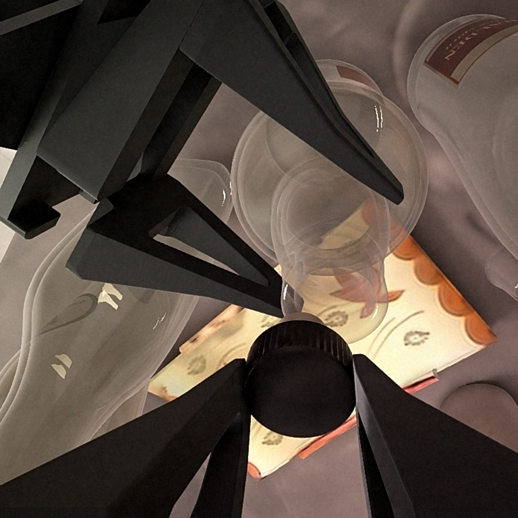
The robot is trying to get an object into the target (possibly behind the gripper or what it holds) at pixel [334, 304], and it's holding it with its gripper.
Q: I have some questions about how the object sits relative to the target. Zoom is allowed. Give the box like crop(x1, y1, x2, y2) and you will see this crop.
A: crop(170, 240, 380, 450)
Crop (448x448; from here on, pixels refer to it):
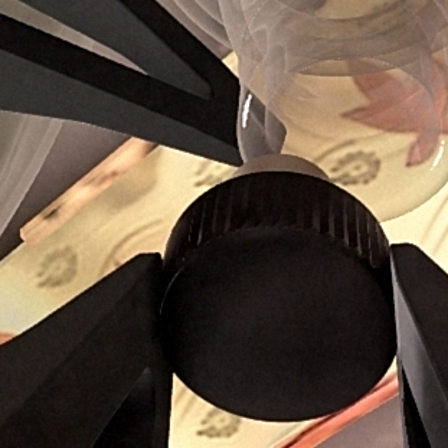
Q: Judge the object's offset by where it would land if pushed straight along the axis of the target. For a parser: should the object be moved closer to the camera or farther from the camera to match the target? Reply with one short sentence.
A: It should be moved closer to the camera.
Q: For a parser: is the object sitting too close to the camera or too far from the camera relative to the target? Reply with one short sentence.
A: It is too far from the camera.
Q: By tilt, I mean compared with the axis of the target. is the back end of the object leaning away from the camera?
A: no
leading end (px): (280, 198)
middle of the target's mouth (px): (350, 136)
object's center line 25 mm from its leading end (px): (276, 319)
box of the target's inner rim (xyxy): [263, 59, 439, 207]
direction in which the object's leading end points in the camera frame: [0.09, -0.42, 0.90]
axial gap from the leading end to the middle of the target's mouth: 1.1 mm
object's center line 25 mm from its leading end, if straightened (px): (274, 326)
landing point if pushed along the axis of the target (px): (280, 194)
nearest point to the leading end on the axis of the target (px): (351, 141)
